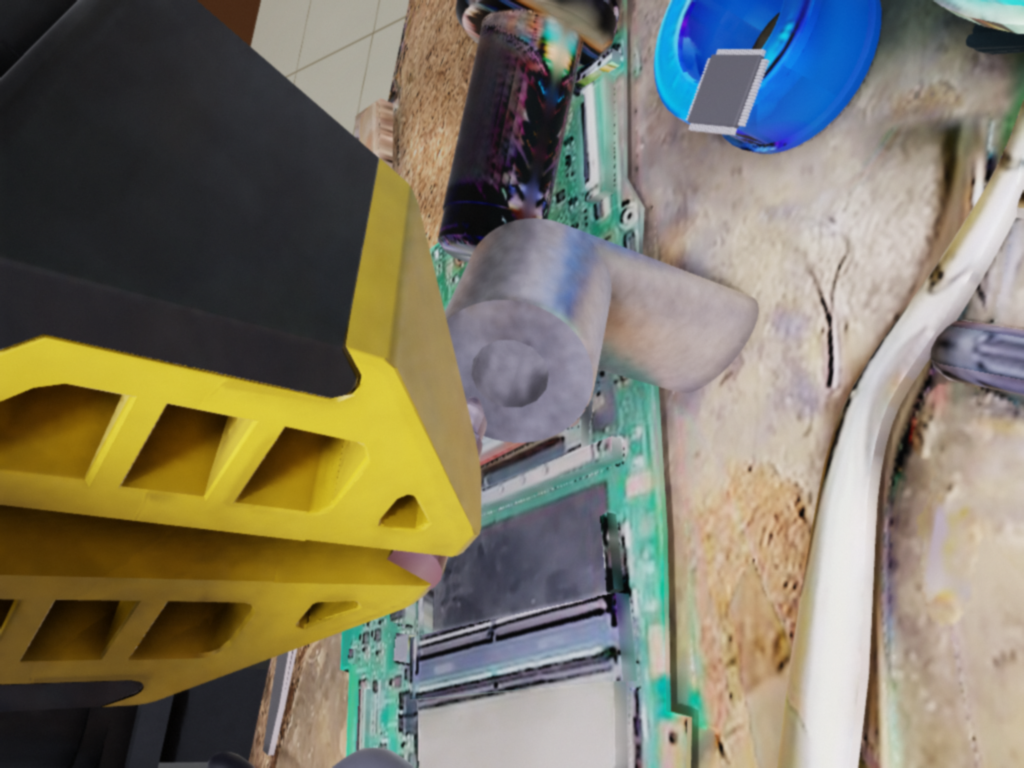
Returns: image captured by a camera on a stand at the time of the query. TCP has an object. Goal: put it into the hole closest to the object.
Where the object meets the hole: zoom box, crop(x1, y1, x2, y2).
crop(390, 260, 590, 460)
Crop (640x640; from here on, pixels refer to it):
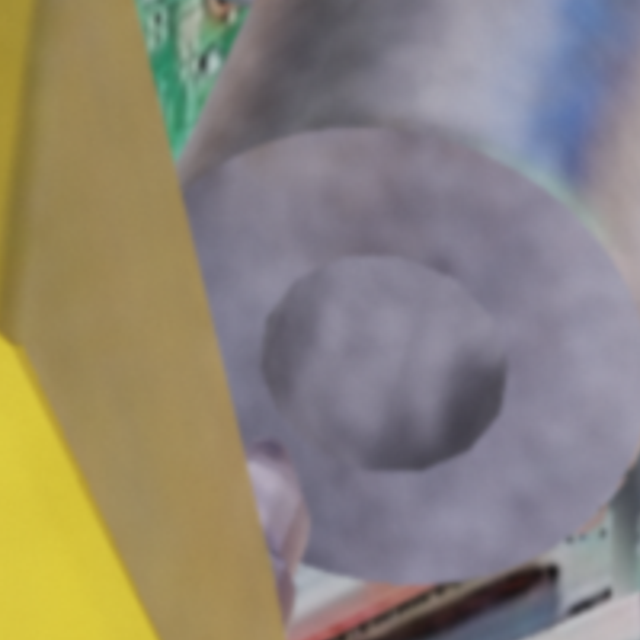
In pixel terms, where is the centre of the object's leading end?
(268, 455)
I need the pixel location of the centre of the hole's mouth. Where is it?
(383, 366)
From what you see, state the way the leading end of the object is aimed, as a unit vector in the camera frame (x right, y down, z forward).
[0.16, -0.51, 0.84]
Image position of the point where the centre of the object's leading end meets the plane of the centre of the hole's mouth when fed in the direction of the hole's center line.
(297, 376)
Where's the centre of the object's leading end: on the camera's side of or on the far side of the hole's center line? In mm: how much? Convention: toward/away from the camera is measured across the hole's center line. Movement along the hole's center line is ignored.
Far side, 2 mm
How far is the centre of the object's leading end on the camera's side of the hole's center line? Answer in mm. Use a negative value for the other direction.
-2
